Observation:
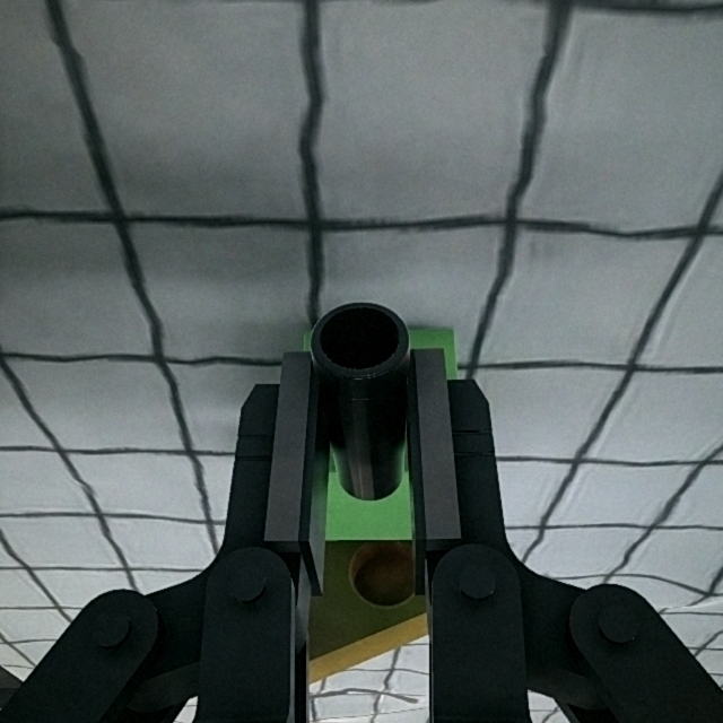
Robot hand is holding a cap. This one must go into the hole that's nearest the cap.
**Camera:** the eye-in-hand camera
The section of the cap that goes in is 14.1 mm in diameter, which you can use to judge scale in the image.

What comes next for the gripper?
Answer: Swing the cap's rear end 2° toward the viewer, pivoting on its leading end. Move the cap 2.2 mm to the right and 4.1 mm toward the viewer. Then push it straight in.
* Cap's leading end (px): (370, 472)
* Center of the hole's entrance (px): (385, 571)
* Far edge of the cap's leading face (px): (369, 443)
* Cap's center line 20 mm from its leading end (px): (366, 418)
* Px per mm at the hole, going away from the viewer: 3.9
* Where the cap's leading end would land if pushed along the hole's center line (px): (376, 556)
